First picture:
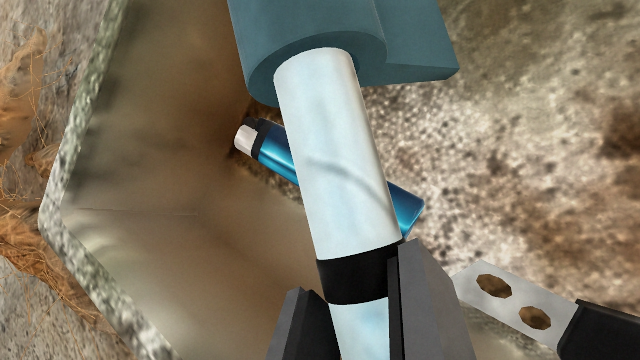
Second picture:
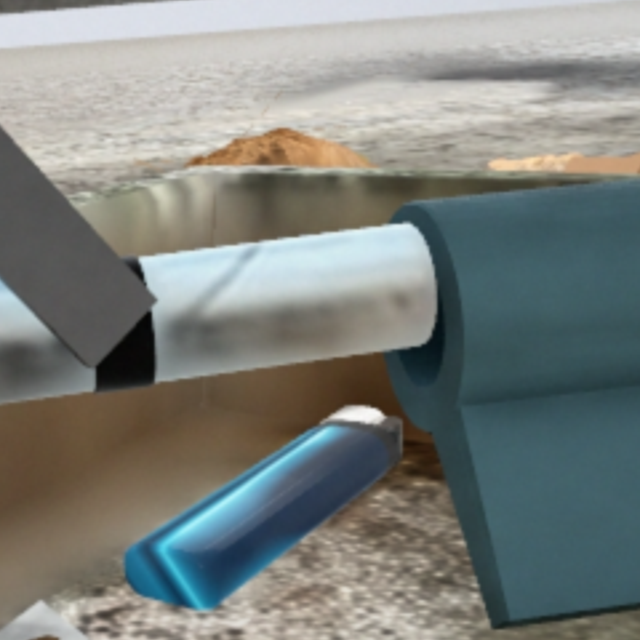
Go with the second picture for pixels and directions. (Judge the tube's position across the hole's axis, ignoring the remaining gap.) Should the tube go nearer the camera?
No

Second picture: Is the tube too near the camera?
Yes

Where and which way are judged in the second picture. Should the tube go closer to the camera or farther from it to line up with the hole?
Farther

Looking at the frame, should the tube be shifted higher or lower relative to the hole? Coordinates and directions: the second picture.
Lower

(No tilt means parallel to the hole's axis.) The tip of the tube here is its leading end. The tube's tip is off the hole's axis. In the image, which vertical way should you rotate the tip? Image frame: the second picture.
Down

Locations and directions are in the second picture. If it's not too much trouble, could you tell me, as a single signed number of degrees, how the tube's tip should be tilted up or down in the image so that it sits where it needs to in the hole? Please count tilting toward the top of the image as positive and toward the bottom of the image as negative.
-2°
